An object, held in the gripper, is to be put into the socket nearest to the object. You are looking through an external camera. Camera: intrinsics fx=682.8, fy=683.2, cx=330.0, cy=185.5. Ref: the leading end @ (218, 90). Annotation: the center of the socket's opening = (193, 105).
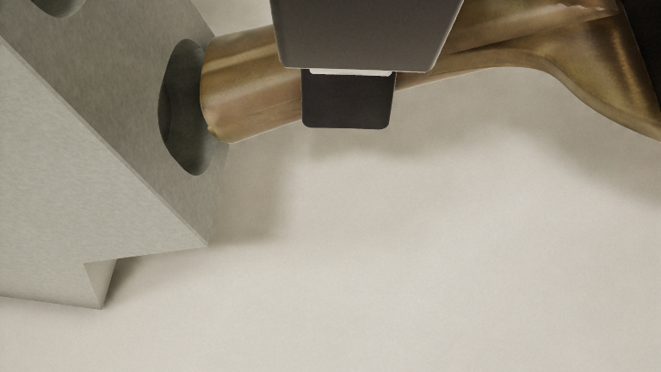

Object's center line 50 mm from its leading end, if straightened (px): (392, 51)
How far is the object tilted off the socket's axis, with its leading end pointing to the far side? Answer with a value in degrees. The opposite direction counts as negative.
-3
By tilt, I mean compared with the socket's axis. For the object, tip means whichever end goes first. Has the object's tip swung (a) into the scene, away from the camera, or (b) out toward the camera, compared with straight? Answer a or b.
b
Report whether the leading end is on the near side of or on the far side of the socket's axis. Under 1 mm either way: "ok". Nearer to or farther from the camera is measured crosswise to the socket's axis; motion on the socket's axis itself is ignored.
Far side
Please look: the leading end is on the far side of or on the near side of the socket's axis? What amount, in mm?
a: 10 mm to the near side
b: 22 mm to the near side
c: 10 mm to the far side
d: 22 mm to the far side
c
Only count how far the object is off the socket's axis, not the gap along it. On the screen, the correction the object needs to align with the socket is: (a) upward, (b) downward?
(b) downward
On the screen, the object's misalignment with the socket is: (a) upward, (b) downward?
(a) upward
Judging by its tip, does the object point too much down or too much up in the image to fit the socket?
down
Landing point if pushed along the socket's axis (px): (207, 92)
